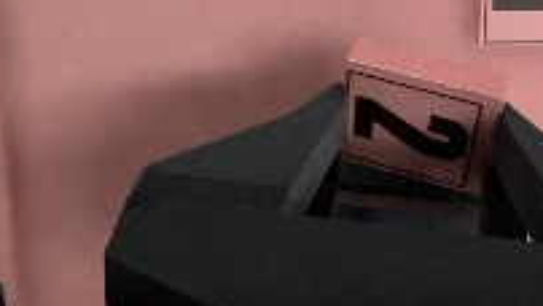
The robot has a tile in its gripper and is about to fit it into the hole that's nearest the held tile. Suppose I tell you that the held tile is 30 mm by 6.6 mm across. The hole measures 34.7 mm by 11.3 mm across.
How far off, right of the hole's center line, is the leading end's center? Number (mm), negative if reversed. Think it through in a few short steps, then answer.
Leading end at (412, 165), hole at (408, 176)
Gap along the axis ≈ 6.8 mm
Pushed straight in, it lands at (409, 184)
Its miss has a component of 2.0 px right
Scale that way ≈ 4.7 px/mm
Offset = 2.0 / 4.7 = 0.4 mm
Final answer: +0.4
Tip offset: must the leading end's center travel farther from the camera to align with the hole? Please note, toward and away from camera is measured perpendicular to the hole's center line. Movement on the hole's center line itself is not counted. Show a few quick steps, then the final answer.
Leading end at (412, 165), hole at (408, 176)
Gap along the axis ≈ 6.8 mm
Pushed straight in, it lands at (409, 184)
Its miss has a component of 8.0 px closer to the camera
Scale that way ≈ 3.76 px/mm
Offset = 8.0 / 3.76 = 2.1 mm
Final answer: Yes
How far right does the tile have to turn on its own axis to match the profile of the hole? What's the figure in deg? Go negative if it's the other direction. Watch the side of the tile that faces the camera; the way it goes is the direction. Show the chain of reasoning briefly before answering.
Across its leading end, its midline runs from (343, 146) to (483, 184)
Matched to the hole, that would run from (340, 157) to (484, 173)
So it's rolled about 11° left
Final answer: +11
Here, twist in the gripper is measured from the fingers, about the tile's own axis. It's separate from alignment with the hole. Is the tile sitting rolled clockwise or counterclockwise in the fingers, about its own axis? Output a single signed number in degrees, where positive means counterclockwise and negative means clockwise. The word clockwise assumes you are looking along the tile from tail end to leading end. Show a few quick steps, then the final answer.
Across its leading end, its midline runs from (343, 146) to (483, 184)
Square in the fingers, that would run from (340, 157) to (484, 173)
So it's rolled about 11° clockwise
Final answer: -11
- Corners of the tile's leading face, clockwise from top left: (348, 135), (486, 172), (479, 197), (339, 158)
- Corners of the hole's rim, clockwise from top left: (331, 146), (489, 165), (489, 207), (325, 188)
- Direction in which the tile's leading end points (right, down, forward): [-0.06, 0.65, 0.76]
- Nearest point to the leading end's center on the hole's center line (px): (412, 157)
